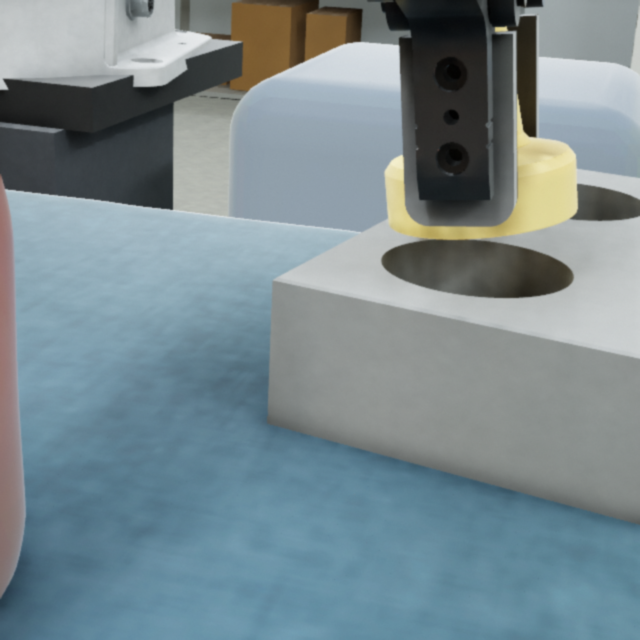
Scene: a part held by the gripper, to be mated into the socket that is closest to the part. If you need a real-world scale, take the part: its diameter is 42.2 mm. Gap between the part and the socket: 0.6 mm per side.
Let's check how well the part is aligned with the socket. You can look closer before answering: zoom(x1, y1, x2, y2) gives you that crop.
zoom(320, 140, 640, 460)
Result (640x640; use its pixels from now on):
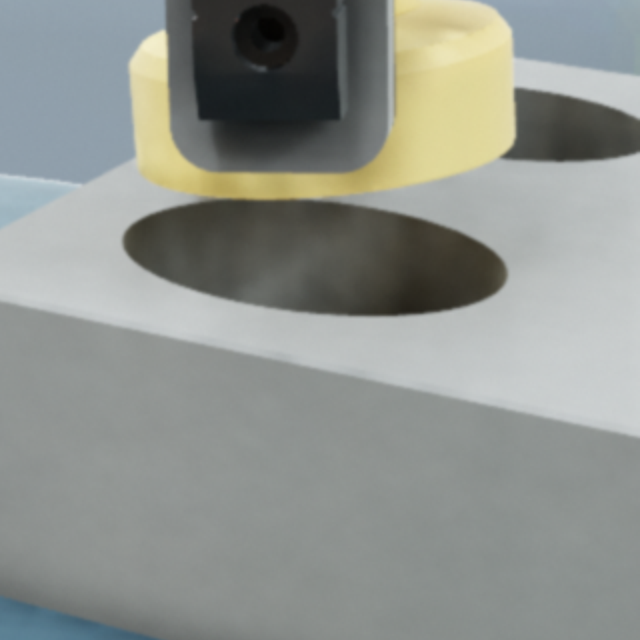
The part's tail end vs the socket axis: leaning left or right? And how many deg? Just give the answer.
11° left
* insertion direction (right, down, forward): [-0.05, 0.94, 0.35]
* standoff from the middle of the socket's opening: 11 mm
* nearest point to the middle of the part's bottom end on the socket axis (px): (323, 156)
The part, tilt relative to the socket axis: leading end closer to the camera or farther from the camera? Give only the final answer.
closer
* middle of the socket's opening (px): (314, 253)
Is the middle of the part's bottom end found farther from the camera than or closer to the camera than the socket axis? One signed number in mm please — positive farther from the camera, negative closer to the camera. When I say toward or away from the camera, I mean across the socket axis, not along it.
0
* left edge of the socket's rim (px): (123, 235)
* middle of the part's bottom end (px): (325, 155)
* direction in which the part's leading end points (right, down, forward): [0.13, 0.95, 0.29]
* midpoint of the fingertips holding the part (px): (314, 63)
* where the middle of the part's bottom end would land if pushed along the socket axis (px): (315, 252)
